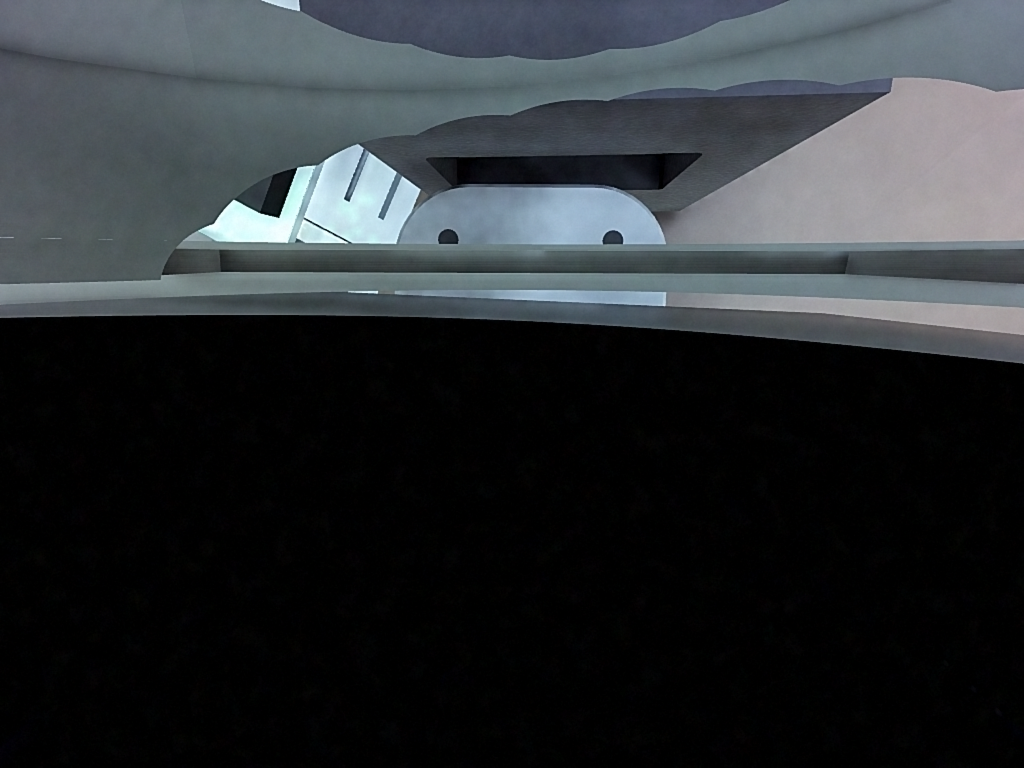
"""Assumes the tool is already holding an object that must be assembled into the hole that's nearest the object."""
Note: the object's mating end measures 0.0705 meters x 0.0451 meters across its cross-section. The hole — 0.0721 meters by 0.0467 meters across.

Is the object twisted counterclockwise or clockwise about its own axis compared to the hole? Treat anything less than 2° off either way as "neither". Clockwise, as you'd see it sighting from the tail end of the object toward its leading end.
Clockwise

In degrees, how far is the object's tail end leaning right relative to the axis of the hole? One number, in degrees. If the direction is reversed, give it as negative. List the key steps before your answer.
Leading end at (530,203)
20 mm back along its center line: (529,269)
If it were straight, that would be at (529,269)
The difference has a component of 0.2 px left
At about 3.13 px/mm, that's 0.2 / 3.13 = 0.1 mm
Its tail end leans asin(0.1 / 20) = 0° that way
So: 0

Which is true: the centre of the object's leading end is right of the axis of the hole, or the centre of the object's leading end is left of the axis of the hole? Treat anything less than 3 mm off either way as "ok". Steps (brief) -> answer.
Leading end at (530,203), hole at (559,175)
Gap along the axis ≈ 7.9 mm
Pushed straight in, it lands at (530,176)
Its miss has a component of 28.3 px left
Scale that way ≈ 3.26 px/mm
Offset = 28.3 / 3.26 = 8.7 mm
So: Left

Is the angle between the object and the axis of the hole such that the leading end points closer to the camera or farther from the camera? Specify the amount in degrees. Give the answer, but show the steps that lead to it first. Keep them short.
If it were straight, the object would be seen about 81° from end-on
It's seen about 76° from end-on
Its tail end leans 81 - 76 = 5° closer to the camera, so its leading end points farther from the camera
So: 5° farther

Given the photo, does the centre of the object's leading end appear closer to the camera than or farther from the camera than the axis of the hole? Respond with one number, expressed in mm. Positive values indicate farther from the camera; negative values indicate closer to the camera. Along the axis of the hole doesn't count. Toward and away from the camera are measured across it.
0.2

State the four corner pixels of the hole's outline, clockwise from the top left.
(423,157), (705,152), (661,189), (458,192)

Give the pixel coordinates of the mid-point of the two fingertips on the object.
(526,417)

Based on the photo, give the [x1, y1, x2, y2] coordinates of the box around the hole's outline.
[423, 152, 705, 192]

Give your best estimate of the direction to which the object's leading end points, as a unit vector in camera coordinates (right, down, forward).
[0.01, -0.99, -0.13]

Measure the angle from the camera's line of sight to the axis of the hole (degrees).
78

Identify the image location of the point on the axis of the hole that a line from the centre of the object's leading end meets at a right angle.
(558,203)
